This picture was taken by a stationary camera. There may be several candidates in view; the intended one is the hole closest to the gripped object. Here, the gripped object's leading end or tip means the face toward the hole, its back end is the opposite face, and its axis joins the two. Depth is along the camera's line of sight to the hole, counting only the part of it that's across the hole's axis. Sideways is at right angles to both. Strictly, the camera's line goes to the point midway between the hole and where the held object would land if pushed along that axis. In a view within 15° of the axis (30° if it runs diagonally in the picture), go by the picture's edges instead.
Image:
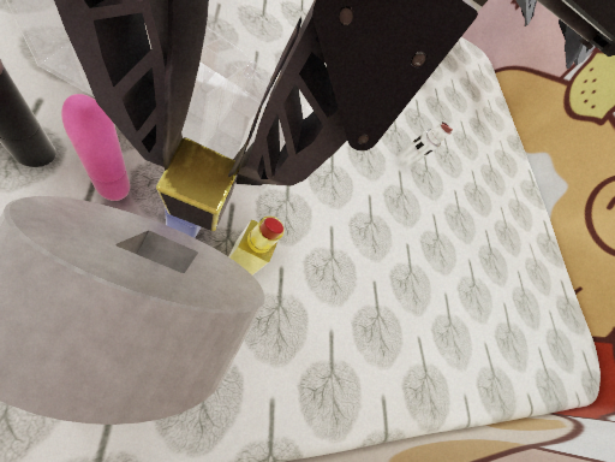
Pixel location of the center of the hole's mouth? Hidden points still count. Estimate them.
(164, 249)
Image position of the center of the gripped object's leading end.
(189, 214)
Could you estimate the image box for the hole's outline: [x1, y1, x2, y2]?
[113, 230, 198, 274]
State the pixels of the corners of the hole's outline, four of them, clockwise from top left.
(113, 244), (148, 230), (198, 252), (184, 274)
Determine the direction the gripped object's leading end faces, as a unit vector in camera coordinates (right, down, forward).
[-0.31, 0.91, -0.29]
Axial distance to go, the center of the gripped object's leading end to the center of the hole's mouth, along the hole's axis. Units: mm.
16.3 mm
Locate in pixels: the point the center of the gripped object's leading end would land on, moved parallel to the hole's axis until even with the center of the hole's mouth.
(169, 251)
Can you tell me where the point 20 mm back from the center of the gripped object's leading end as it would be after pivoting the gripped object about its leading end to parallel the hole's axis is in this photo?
(213, 168)
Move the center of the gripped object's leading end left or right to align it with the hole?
Left
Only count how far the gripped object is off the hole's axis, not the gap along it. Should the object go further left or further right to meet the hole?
left
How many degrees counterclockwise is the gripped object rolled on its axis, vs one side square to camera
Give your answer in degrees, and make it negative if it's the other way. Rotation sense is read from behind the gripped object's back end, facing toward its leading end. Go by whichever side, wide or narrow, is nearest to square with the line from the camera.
-8
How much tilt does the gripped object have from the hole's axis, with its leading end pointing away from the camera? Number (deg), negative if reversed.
-19
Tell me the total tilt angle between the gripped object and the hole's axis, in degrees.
20 degrees
